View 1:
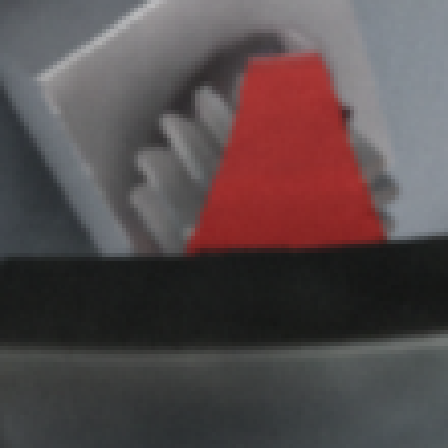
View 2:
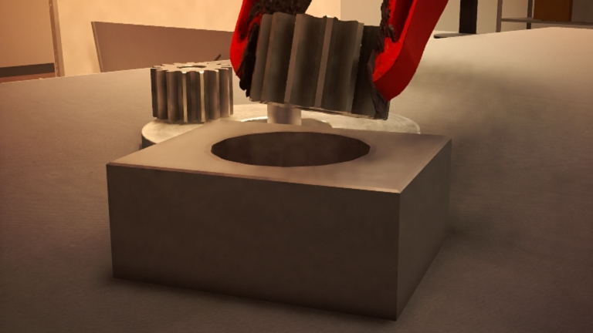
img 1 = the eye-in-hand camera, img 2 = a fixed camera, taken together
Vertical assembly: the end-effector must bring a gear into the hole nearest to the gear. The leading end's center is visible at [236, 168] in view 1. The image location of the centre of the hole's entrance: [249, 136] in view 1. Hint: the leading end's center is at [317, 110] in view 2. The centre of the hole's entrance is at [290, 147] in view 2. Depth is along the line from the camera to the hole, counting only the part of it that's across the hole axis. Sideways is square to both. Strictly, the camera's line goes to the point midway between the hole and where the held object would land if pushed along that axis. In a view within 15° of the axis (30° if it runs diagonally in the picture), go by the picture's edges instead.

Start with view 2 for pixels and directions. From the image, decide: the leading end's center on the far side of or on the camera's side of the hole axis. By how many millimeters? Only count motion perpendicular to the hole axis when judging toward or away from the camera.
7.3 mm to the far side
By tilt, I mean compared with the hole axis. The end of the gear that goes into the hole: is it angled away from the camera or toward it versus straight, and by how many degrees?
Toward the camera, 12°
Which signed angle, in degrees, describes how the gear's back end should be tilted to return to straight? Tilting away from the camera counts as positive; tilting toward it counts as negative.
-12°
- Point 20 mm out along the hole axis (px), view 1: [313, 177]
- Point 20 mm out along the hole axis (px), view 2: [290, 80]
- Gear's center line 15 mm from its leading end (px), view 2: [325, 61]
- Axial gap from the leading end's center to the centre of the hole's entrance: 9.8 mm
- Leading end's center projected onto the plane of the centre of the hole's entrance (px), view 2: [317, 142]
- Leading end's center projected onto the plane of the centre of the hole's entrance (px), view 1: [206, 147]
